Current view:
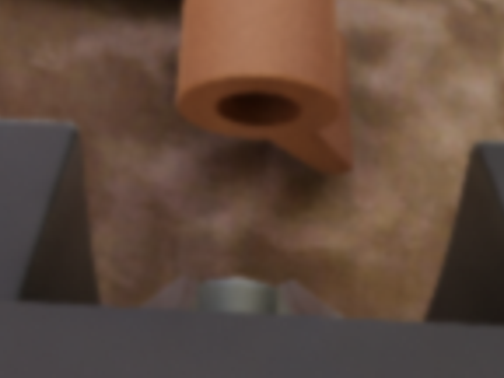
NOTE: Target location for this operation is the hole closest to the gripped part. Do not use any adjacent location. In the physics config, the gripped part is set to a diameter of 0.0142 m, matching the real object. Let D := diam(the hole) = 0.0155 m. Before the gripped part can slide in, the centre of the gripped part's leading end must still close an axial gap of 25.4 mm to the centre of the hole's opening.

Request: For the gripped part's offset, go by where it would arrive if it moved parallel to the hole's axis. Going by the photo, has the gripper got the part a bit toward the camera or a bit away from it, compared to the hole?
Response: A bit away from the camera, 4.7 mm.
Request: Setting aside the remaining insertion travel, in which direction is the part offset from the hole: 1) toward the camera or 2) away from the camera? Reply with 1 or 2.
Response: 2
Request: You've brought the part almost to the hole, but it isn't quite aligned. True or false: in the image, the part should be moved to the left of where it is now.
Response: False
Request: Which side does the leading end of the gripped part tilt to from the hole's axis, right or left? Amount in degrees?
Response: Right, 1 deg
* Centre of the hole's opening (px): [258, 109]
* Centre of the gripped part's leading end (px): [238, 281]
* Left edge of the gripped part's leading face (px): [195, 278]
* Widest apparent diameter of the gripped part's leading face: 86 px
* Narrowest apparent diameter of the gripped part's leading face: 20 px
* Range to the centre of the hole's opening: 17.5 cm
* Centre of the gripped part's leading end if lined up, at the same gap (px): [256, 274]
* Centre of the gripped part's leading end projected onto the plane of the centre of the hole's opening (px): [242, 119]
